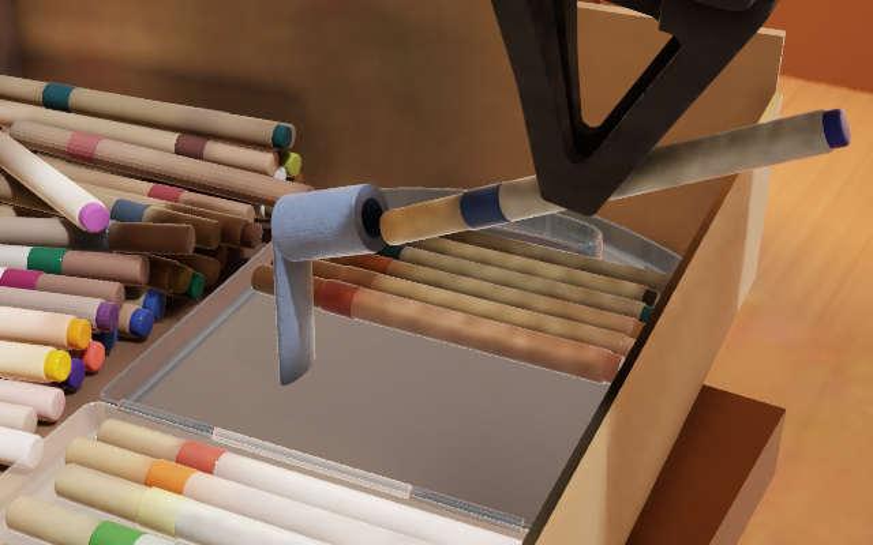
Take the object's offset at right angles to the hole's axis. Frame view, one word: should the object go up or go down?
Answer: up

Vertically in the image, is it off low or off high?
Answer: Low

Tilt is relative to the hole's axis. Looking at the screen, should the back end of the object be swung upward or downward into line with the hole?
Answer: downward
